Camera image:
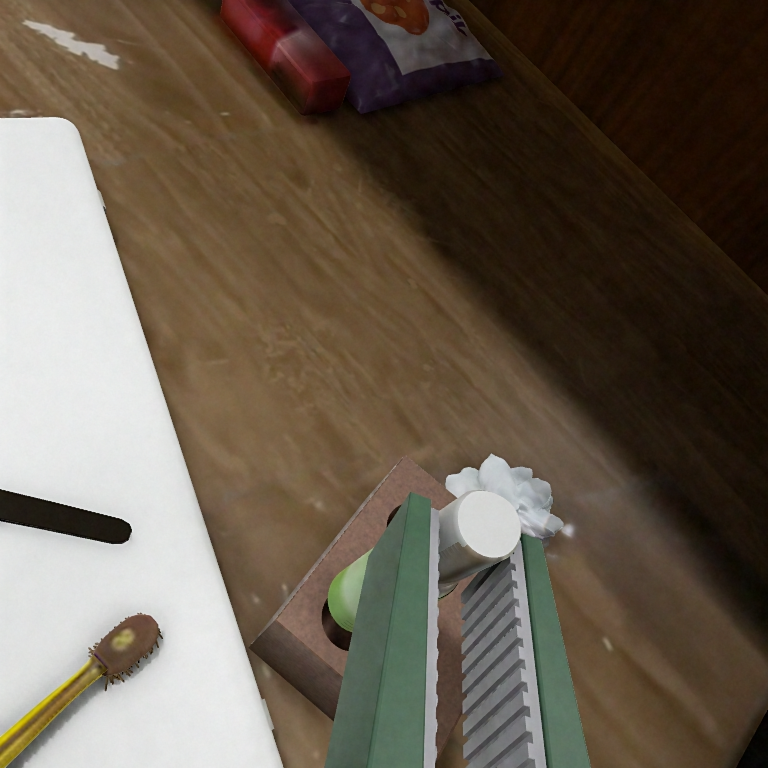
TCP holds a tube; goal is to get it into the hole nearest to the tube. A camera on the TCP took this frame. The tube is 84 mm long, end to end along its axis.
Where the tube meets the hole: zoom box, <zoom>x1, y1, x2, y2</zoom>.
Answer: <zoom>260, 520, 440, 700</zoom>
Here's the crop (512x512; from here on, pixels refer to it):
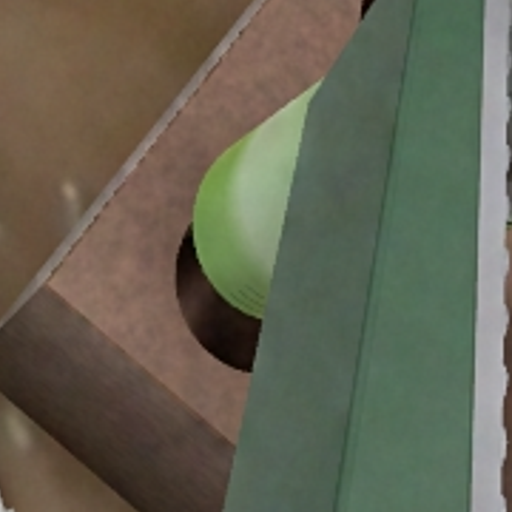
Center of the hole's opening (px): [266, 277]
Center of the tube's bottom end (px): [276, 228]
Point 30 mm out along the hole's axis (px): [356, 211]
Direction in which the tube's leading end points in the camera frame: [-0.33, 0.44, 0.83]
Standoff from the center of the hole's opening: 17 mm
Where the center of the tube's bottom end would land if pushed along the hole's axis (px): [230, 264]
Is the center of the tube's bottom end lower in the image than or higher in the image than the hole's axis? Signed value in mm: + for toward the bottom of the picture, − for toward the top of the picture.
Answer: -1
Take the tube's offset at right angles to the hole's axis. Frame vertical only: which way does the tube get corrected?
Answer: Toward the bottom
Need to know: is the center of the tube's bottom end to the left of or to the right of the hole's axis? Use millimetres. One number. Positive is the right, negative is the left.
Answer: -4
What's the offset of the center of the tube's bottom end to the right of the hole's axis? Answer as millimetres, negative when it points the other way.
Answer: -4
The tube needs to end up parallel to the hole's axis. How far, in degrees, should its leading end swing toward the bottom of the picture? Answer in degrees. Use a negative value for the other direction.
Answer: 4
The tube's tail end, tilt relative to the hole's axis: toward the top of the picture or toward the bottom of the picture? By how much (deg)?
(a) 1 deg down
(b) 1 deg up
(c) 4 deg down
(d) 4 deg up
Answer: c
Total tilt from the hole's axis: 4 deg
